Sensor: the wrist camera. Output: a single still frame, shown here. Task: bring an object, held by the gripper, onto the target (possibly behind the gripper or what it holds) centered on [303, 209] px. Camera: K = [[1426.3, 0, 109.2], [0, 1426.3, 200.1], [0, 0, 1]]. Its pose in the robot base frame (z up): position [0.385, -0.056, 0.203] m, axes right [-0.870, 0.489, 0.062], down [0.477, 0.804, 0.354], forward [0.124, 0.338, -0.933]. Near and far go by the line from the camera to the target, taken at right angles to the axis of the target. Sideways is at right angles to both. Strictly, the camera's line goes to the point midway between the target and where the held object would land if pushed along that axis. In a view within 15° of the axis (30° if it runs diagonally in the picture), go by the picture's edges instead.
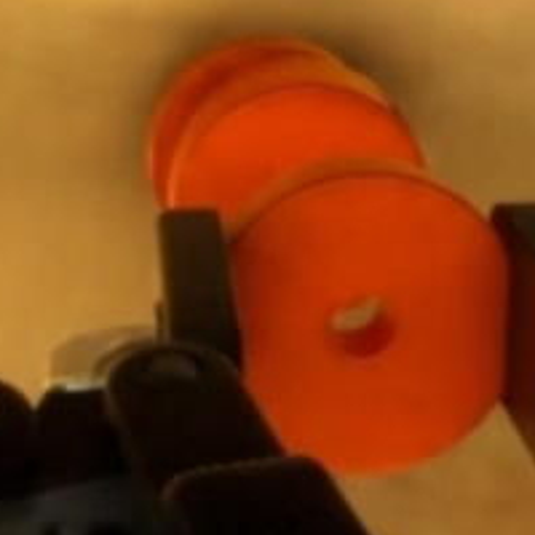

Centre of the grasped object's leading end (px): (350, 302)
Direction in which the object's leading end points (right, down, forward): [0.00, -0.24, 0.97]
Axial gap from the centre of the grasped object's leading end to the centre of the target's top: 32 mm
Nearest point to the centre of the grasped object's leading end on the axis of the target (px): (353, 304)
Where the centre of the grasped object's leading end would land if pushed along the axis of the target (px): (300, 206)
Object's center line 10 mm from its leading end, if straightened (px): (369, 338)

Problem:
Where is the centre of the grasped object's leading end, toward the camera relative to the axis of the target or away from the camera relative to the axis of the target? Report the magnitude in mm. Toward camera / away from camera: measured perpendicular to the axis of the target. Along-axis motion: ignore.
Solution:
Toward, 1 mm

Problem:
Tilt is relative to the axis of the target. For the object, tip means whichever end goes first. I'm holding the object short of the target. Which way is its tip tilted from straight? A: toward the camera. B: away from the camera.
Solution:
B

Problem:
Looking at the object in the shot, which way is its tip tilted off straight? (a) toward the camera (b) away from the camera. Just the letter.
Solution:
b

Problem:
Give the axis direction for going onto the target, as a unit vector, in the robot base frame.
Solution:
[0.00, 0.00, -1.00]

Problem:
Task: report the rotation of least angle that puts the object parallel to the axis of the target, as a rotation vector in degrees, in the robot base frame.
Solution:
[-8, 0, 0]
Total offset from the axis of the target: 1 mm
